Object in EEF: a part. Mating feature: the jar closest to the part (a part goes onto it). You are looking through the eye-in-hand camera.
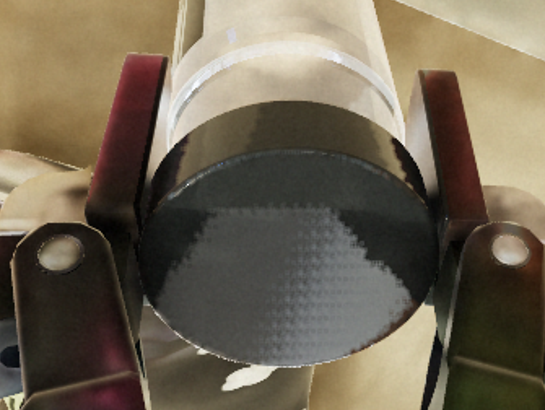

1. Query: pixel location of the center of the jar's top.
(290, 197)
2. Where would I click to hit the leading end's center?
(289, 219)
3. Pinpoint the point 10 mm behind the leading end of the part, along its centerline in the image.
(292, 262)
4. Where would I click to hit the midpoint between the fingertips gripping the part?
(290, 95)
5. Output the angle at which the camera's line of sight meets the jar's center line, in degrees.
42.0
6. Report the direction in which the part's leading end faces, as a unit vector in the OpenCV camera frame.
[-0.11, -0.64, 0.76]
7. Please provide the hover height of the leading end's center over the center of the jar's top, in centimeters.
0.52
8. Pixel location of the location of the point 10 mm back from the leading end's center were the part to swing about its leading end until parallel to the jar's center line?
(292, 264)
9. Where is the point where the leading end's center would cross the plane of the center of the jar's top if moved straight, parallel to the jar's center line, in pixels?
(288, 197)
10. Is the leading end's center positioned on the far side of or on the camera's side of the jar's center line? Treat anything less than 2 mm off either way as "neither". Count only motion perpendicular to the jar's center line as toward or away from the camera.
neither
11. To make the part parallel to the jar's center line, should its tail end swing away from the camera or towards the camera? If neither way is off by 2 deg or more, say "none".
away
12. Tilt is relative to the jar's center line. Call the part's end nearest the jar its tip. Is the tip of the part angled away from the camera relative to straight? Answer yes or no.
yes
